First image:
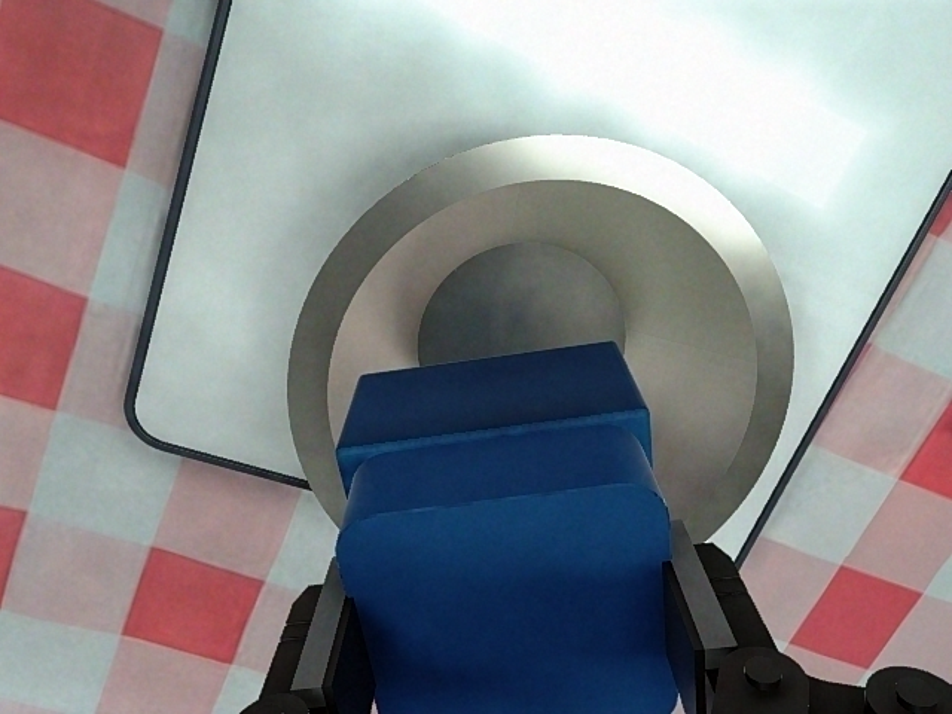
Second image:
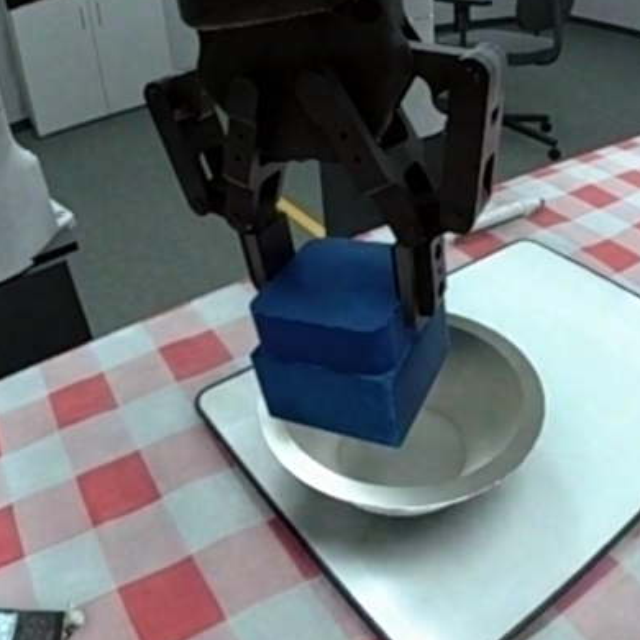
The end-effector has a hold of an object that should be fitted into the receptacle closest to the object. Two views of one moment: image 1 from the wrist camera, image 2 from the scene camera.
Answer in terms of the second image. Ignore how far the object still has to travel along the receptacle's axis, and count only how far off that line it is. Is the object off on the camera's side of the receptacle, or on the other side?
the camera's side
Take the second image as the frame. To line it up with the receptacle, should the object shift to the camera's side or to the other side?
the other side
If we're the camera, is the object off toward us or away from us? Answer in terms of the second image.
toward us
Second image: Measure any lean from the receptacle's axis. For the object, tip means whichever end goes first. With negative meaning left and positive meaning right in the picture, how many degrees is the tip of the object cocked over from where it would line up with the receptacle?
6°
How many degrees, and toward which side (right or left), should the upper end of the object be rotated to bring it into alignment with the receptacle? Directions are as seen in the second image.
6° to the right
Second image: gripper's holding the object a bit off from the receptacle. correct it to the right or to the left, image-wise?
to the right
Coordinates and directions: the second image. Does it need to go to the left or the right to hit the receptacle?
right
